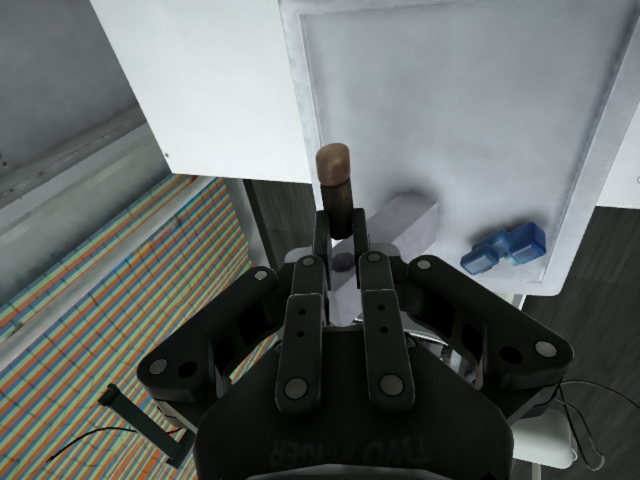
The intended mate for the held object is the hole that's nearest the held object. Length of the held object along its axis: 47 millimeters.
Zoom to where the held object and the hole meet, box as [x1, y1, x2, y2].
[270, 130, 450, 310]
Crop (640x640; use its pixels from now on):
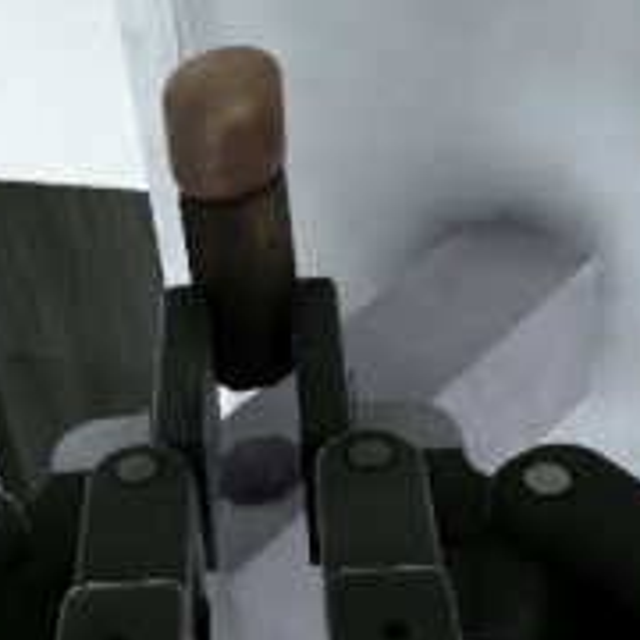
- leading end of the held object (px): (256,366)
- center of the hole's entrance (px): (258,470)
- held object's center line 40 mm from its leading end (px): (219,120)
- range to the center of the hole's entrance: 20.7 cm
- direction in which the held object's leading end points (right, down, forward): [0.15, 0.76, 0.63]
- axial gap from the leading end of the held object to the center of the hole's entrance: 22.0 mm
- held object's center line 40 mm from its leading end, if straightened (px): (216,121)
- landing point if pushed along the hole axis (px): (273,475)
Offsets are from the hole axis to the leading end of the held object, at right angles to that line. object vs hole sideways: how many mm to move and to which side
2.2 mm, left
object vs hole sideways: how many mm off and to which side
2.2 mm, right
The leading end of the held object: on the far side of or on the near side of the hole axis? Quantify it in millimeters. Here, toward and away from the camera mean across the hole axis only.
near side, 1.8 mm
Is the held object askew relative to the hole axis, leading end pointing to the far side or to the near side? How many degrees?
0 deg
